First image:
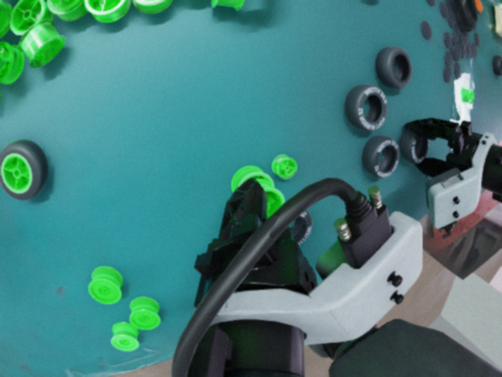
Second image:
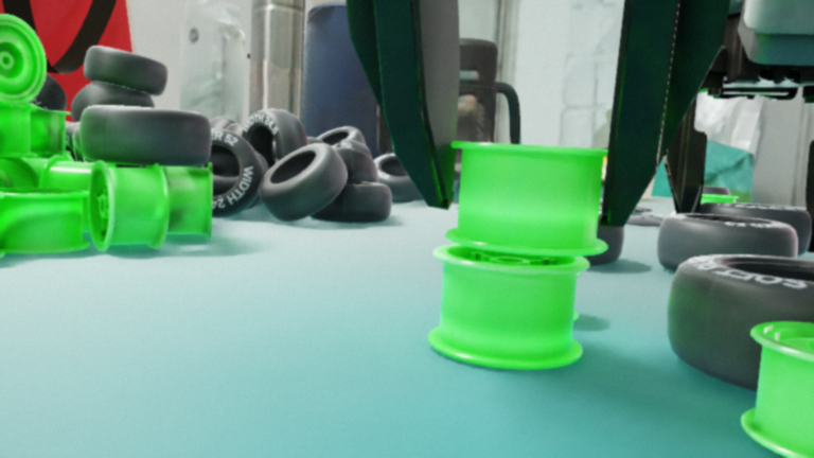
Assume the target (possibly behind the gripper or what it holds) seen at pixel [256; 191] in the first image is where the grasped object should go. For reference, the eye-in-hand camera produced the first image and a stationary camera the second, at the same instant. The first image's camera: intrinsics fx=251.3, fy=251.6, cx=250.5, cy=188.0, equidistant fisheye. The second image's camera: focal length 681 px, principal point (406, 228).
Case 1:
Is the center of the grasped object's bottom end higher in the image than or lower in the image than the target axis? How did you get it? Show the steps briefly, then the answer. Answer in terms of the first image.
Leading end at (256, 197), target at (256, 191)
Gap along the axis ≈ 3.1 mm
Pushed straight on, it lands at (255, 196)
Its miss has a component of 4.8 px down in the image
Scale that way ≈ 1.08 px/mm
Offset = 4.8 / 1.08 = 4.4 mm
Answer: Lower
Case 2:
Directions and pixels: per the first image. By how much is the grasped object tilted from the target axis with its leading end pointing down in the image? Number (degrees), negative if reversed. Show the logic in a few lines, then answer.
Leading end at (256, 197)
10 mm back along its center line: (260, 202)
If it were straight, that would be at (260, 202)
The difference has a component of 0.1 px down in the image
At about 1.12 px/mm, that's 0.1 / 1.12 = 0.1 mm
Its tail end leans asin(0.1 / 10) = 1° that way, so its leading end points up in the image
Answer: -1
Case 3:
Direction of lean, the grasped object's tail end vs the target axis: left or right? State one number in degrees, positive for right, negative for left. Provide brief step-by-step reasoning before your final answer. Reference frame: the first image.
Leading end at (256, 197)
10 mm back along its center line: (260, 202)
If it were straight, that would be at (260, 202)
The difference has a component of 0.1 px left
At about 1.16 px/mm, that's 0.1 / 1.16 = 0.1 mm
Its tail end leans asin(0.1 / 10) = 1° that way, so its leading end points right
Answer: -1
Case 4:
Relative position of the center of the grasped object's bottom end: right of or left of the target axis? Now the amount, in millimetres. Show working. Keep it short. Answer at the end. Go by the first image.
Leading end at (256, 197), target at (256, 191)
Gap along the axis ≈ 3.1 mm
Pushed straight on, it lands at (255, 196)
Its miss has a component of 1.1 px left
Scale that way ≈ 1.11 px/mm
Offset = 1.1 / 1.11 = 1.0 mm
Answer: 1.0 mm left
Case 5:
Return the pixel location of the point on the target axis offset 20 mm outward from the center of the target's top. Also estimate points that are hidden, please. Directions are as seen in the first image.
(265, 200)
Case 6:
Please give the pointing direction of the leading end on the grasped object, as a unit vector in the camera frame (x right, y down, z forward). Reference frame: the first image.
[-0.32, -0.36, 0.88]
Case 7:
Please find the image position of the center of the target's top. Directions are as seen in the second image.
(510, 254)
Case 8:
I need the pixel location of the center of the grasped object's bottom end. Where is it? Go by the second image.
(524, 242)
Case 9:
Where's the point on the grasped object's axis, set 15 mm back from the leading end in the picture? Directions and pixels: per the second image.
(530, 172)
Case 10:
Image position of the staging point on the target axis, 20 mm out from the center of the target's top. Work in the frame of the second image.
(516, 162)
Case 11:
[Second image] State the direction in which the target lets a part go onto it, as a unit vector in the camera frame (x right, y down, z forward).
[-0.05, 0.99, 0.11]
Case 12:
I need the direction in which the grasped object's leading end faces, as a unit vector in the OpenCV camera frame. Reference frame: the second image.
[-0.05, 0.99, 0.13]
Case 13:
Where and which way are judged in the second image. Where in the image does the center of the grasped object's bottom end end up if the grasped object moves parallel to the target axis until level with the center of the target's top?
(523, 257)
